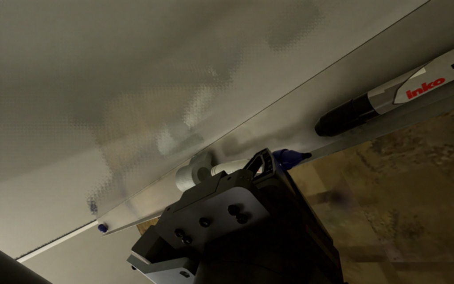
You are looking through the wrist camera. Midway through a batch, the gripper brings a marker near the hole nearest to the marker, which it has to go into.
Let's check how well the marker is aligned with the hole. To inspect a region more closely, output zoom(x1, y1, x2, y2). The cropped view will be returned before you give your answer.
zoom(180, 120, 280, 220)
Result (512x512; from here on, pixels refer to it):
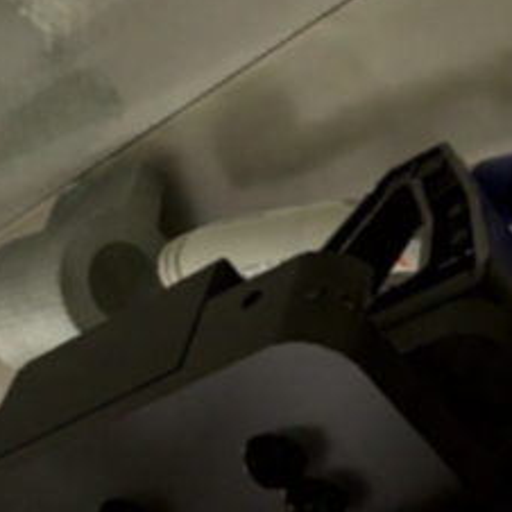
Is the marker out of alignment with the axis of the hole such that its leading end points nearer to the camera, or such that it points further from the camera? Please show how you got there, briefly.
If it were straight, the marker would be seen about 38° from end-on
It's seen about 34° from end-on
Its tail end leans 38 - 34 = 4° nearer to the camera, so its leading end points further from the camera
Answer: further
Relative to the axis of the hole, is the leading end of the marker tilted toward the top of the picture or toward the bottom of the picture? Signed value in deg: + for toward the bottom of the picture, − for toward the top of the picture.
-2
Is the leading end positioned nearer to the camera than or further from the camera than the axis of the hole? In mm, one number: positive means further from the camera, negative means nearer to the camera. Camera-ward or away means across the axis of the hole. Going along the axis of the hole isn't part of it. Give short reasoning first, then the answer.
Leading end at (182, 267), hole at (122, 281)
Gap along the axis ≈ 16.4 mm
Pushed straight in, it lands at (139, 278)
Its miss has a component of 17.4 px further from the camera
Scale that way ≈ 3.53 px/mm
Offset = 17.4 / 3.53 = 4.9 mm
Answer: 4.9
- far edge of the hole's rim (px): (154, 273)
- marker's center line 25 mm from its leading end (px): (248, 255)
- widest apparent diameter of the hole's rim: 82 px
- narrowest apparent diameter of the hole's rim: 67 px
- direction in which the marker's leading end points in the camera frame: [-0.59, 0.20, 0.78]
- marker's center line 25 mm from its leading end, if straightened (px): (254, 249)
